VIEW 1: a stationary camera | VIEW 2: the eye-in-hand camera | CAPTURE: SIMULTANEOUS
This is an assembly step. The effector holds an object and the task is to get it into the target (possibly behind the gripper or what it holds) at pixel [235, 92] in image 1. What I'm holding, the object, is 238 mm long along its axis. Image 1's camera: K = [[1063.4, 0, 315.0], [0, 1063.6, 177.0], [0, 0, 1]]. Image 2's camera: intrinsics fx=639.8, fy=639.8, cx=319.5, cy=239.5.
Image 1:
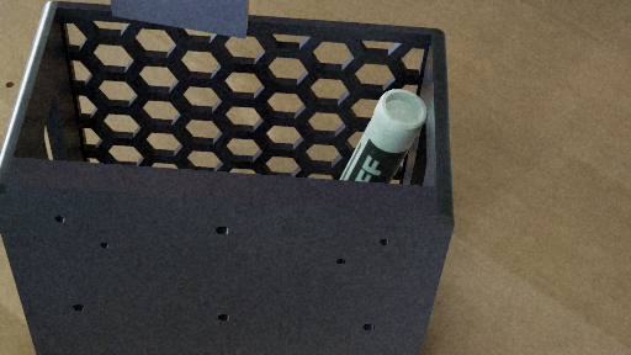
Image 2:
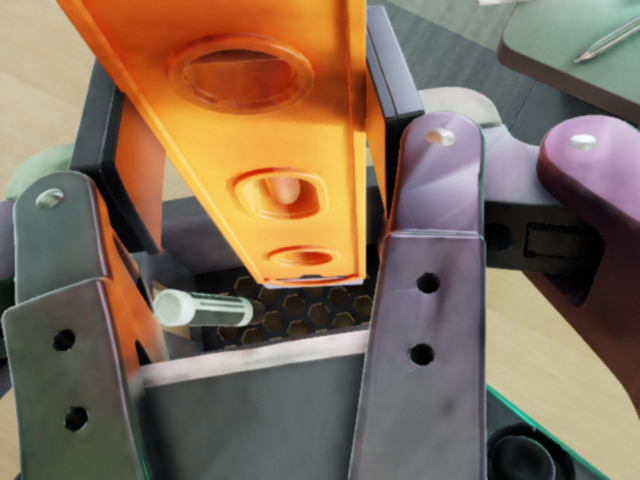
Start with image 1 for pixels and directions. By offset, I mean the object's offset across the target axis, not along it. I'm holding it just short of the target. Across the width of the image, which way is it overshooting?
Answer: To the left.
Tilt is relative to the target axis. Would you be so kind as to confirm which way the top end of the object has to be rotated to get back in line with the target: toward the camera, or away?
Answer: Away
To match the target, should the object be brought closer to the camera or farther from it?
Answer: Closer
